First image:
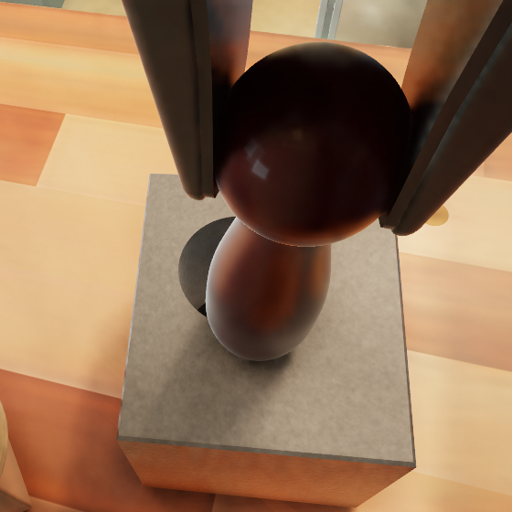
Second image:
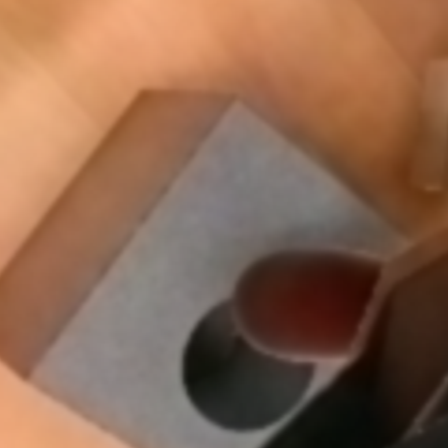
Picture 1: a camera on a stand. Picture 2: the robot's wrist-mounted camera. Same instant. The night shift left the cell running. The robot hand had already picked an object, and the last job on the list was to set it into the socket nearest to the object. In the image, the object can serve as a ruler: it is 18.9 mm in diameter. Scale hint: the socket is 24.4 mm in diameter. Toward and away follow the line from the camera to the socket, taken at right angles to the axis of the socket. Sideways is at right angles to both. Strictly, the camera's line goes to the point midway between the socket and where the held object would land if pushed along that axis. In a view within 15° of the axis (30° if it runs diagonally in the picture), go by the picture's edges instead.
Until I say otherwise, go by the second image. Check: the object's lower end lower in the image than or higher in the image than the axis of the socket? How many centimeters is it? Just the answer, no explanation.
Higher, 1.10 cm
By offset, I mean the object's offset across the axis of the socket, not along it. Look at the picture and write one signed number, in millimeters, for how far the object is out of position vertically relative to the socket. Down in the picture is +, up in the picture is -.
-11.0 mm
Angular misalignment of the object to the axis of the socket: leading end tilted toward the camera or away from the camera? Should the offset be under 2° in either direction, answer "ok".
ok
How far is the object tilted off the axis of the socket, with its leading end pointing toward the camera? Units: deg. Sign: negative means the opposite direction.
0
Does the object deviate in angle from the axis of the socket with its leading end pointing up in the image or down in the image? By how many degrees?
Down, 9°
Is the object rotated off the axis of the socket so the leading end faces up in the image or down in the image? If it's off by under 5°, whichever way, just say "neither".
Down
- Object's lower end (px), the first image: (256,316)
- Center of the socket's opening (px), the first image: (240,269)
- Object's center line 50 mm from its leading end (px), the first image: (290,207)
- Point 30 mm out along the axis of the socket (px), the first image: (247,181)
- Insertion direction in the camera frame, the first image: [0.10, 0.46, 0.88]
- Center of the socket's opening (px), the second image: (251,362)
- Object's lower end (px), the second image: (275,303)
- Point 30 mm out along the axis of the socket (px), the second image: (323,399)
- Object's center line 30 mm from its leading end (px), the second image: (363,305)
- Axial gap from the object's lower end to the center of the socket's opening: 0.16 cm
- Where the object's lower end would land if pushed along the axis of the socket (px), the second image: (271,301)
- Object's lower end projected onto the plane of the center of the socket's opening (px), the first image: (256,319)
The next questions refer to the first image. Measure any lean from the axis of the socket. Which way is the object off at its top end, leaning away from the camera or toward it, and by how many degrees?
Toward the camera, 9°
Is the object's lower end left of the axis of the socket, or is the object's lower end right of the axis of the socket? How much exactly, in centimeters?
Right, 0.40 cm
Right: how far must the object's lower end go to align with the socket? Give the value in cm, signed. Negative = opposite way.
-0.40
